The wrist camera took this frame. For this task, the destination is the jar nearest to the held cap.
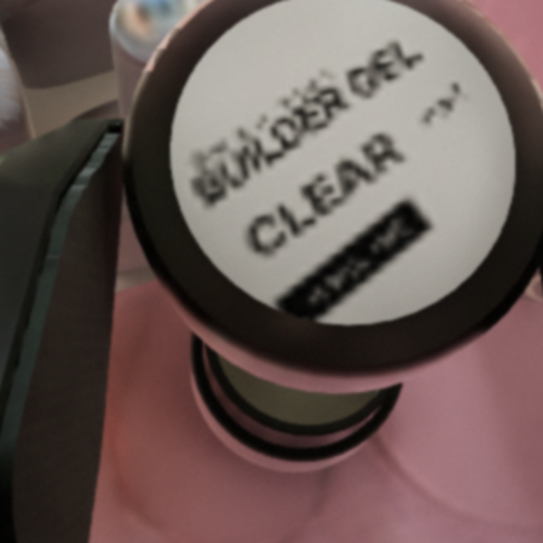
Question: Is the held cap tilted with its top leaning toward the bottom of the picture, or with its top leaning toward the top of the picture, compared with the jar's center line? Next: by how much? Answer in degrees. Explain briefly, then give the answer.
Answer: Bottom at [331, 195]
10 mm back along its center line: [339, 168]
If it were straight, that would be at [345, 155]
The difference has a component of 12.1 px toward the bottom of the picture
At about 10.51 px/mm, that's 12.1 / 10.51 = 1.2 mm
Its top leans asin(1.2 / 10) = 7° that way, so its bottom points toward the top of the picture
Answer: 7° down

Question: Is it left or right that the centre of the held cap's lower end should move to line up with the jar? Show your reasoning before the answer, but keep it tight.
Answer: Bottom at [331, 195], jar at [306, 328]
Gap along the axis ≈ 71.5 mm
Pushed straight on, it lands at [271, 356]
Its miss has a component of 34.7 px left
Scale that way ≈ 6.3 px/mm
Offset = 34.7 / 6.3 = 5.5 mm
Answer: Right

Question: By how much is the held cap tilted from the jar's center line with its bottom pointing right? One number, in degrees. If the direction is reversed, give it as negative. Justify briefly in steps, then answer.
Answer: Bottom at [331, 195]
10 mm back along its center line: [339, 168]
If it were straight, that would be at [345, 155]
The difference has a component of 6.2 px left
At about 11.24 px/mm, that's 6.2 / 11.24 = 0.6 mm
Its top leans asin(0.6 / 10) = 3° that way, so its bottom points right
Answer: 3

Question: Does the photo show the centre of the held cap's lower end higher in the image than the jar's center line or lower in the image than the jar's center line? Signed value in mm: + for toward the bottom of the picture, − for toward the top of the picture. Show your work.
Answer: Bottom at [331, 195], jar at [306, 328]
Gap along the axis ≈ 71.5 mm
Pushed straight on, it lands at [271, 356]
Its miss has a component of 28.6 px toward the bottom of the picture
Scale that way ≈ 6.35 px/mm
Offset = 28.6 / 6.35 = 4.5 mm
Answer: 4.5
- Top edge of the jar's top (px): [304, 229]
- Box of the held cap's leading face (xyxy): [140, 21, 520, 392]
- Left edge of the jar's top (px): [202, 326]
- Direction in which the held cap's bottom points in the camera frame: [-0.03, 0.35, 0.94]
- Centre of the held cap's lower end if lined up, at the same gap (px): [385, 154]
